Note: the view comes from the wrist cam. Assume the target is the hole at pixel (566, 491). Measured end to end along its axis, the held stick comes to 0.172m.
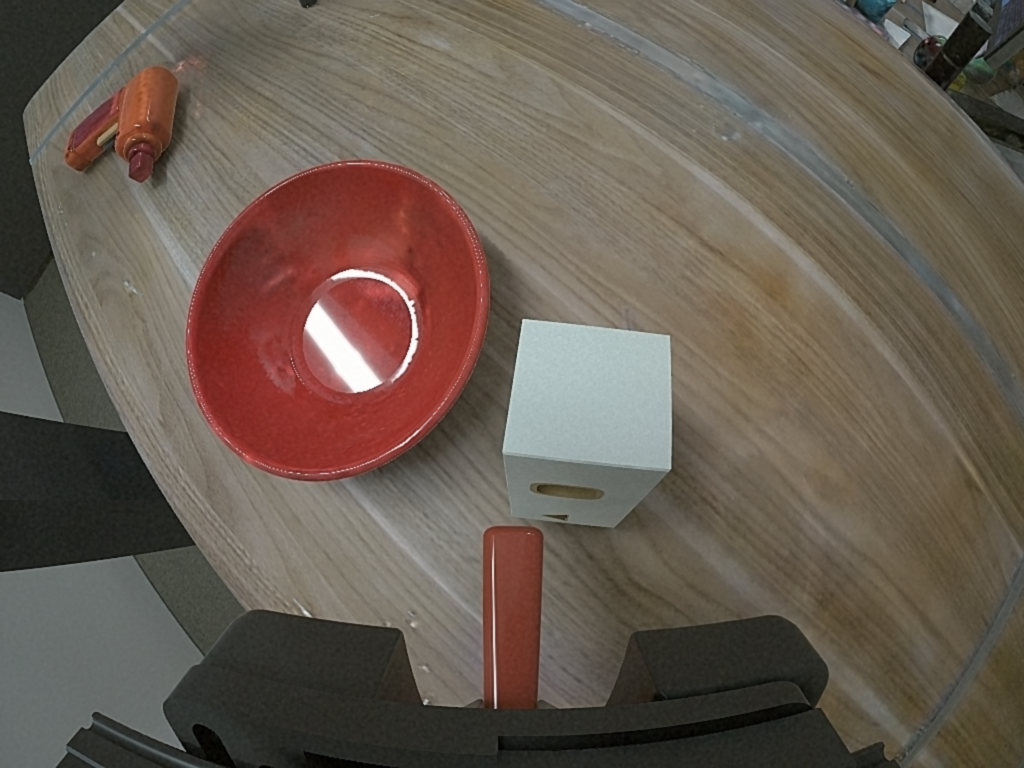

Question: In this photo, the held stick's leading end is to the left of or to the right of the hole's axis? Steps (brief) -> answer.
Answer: Leading end at (513, 526), hole at (566, 491)
Gap along the axis ≈ 14.8 mm
Pushed straight in, it lands at (519, 484)
Its miss has a component of 47.8 px to the left
Scale that way ≈ 2.9 px/mm
Offset = 47.8 / 2.9 = 16.5 mm
So: left

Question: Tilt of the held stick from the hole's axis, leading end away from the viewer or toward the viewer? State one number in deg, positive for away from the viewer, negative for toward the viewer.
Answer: 2

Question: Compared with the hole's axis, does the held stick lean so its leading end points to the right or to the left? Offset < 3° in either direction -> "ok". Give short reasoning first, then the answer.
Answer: Leading end at (513, 526)
50 mm back along its center line: (511, 676)
If it were straight, that would be at (492, 673)
The difference has a component of 19.3 px to the right
At about 3.17 px/mm, that's 19.3 / 3.17 = 6.1 mm
Its rear end leans asin(6.1 / 50) = 7° that way, so its leading end points to the left
So: left

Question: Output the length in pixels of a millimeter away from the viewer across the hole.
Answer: 0.7

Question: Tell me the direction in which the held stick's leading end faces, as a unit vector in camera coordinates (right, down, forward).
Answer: [0.02, -0.87, 0.49]

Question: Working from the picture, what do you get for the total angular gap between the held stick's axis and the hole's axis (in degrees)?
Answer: 7
